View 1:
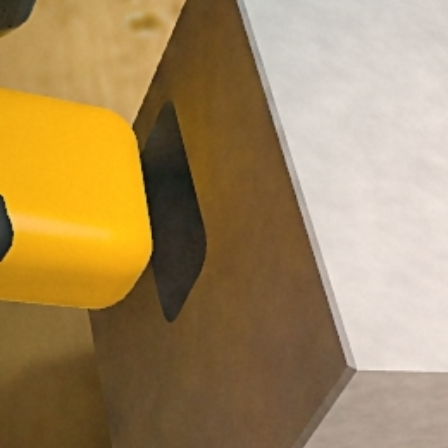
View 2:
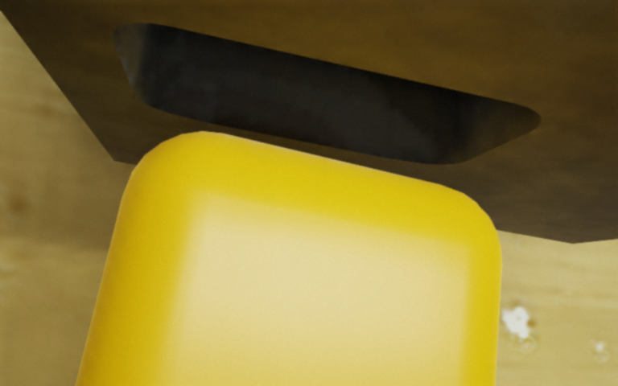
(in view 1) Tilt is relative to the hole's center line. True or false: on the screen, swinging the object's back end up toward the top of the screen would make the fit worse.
True
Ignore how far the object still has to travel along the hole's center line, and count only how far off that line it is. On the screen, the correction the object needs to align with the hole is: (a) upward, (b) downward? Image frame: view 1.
(a) upward
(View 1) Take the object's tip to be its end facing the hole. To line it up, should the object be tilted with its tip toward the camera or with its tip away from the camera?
Tilt it 2° with its tip toward the camera.
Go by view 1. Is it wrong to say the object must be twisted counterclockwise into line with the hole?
No
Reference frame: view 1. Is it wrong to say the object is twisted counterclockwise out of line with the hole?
Yes
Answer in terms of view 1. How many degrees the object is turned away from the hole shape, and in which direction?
4° clockwise
